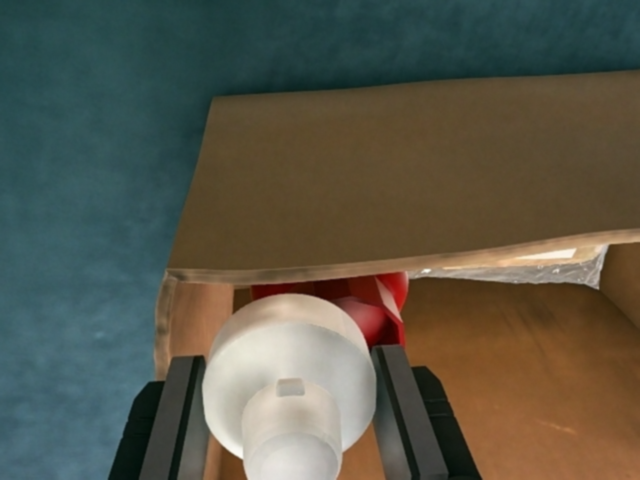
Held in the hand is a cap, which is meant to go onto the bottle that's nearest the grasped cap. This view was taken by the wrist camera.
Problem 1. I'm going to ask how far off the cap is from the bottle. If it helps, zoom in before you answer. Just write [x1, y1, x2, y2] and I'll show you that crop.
[90, 110, 460, 480]
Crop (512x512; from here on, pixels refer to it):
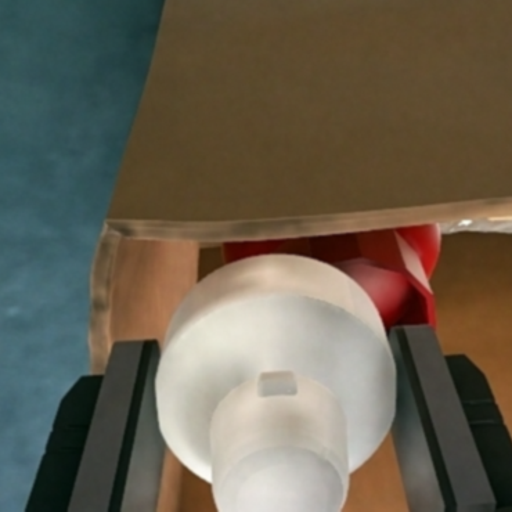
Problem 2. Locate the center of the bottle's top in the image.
(349,329)
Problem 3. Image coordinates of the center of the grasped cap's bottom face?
(276,352)
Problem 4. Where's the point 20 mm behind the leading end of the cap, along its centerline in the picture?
(278,423)
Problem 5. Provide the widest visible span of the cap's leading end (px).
220
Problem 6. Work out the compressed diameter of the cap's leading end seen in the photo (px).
188
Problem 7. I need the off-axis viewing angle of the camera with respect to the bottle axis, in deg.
44.3
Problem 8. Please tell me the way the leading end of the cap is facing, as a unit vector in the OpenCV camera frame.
[-0.08, -0.34, 0.94]
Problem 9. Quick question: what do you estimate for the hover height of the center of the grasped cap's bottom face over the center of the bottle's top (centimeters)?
0.62
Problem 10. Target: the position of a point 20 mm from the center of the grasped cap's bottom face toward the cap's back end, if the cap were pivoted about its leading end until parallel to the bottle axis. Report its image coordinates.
(283,441)
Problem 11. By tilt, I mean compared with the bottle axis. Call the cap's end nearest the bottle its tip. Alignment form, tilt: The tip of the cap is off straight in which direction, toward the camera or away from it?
The tip is off straight by 11.8° away from the camera.
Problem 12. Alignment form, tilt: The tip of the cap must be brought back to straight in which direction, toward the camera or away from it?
The tip must be brought back 11.8° toward the camera.
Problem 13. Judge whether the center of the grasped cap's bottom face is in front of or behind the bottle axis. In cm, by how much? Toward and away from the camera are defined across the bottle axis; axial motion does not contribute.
0.30 cm in front
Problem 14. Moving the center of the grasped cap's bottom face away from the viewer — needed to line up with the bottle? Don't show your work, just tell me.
yes
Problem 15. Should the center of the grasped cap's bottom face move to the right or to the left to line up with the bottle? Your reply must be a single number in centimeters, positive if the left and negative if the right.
-1.47
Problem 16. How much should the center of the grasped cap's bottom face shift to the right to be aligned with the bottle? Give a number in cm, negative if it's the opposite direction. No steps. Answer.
1.47
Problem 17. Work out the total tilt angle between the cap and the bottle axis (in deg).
11.8
